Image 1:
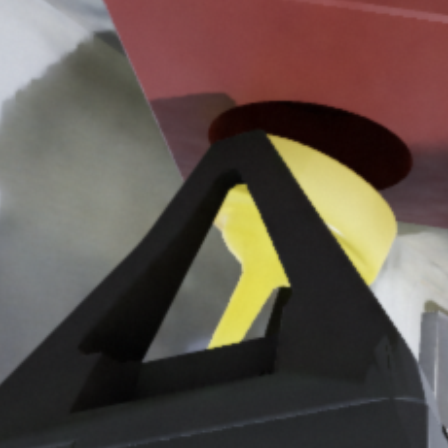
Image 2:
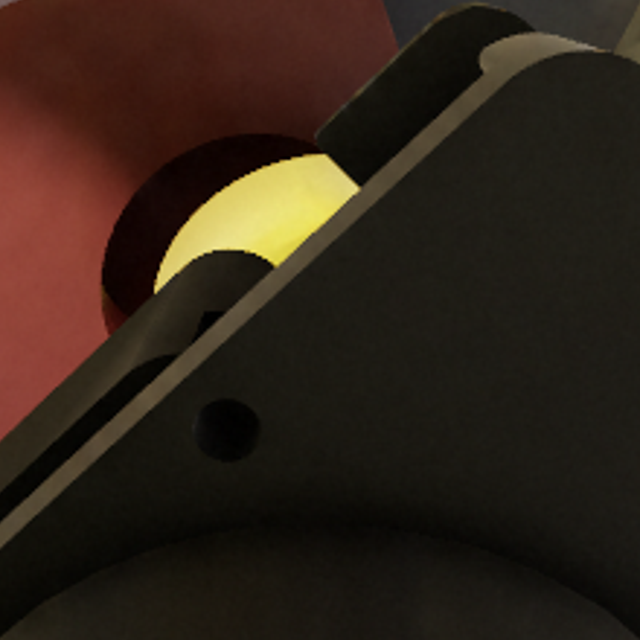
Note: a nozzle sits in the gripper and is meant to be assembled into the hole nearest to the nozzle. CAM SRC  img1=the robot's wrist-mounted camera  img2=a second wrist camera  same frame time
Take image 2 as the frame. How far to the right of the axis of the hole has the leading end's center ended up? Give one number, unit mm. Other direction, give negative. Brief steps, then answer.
Leading end at [301, 283], hole at [255, 285]
Gap along the axis ≈ 9.1 mm
Pushed straight in, it lands at [287, 263]
Its miss has a component of 31.9 px to the right
Scale that way ≈ 5.2 px/mm
Offset = 31.9 / 5.2 = 6.1 mm
Final answer: 6.1

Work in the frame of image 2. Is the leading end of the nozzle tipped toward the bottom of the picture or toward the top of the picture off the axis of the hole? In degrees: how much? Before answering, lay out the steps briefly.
Leading end at [301, 283]
10 mm back along its center line: [321, 321]
If it were straight, that would be at [319, 306]
The difference has a component of 16.4 px toward the bottom of the picture
At about 5.35 px/mm, that's 16.4 / 5.35 = 3.1 mm
Its rear end leans asin(3.1 / 10) = 18° that way, so its leading end points toward the top of the picture
Final answer: 18° up

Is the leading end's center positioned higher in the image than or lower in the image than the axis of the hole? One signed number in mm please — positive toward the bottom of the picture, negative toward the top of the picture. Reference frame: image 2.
-3.4

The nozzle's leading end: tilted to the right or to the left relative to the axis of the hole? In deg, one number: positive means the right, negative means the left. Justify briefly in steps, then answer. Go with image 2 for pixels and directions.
Leading end at [301, 283]
10 mm back along its center line: [321, 321]
If it were straight, that would be at [319, 306]
The difference has a component of 3.2 px to the right
At about 5.67 px/mm, that's 3.2 / 5.67 = 0.6 mm
Its rear end leans asin(0.6 / 10) = 3° that way, so its leading end points to the left
Final answer: -3
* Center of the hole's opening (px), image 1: [308, 155]
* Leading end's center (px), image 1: [306, 193]
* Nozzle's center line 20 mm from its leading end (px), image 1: [274, 251]
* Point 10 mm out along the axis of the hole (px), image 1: [303, 186]
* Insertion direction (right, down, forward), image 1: [0.15, -0.88, 0.46]
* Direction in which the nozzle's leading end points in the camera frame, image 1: [0.44, -0.76, 0.48]
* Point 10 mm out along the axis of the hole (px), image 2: [270, 307]
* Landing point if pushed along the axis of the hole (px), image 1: [311, 166]

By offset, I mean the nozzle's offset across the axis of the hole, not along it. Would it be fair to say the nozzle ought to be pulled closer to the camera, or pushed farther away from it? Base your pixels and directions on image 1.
pulled

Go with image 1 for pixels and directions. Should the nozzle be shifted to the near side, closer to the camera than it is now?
Yes
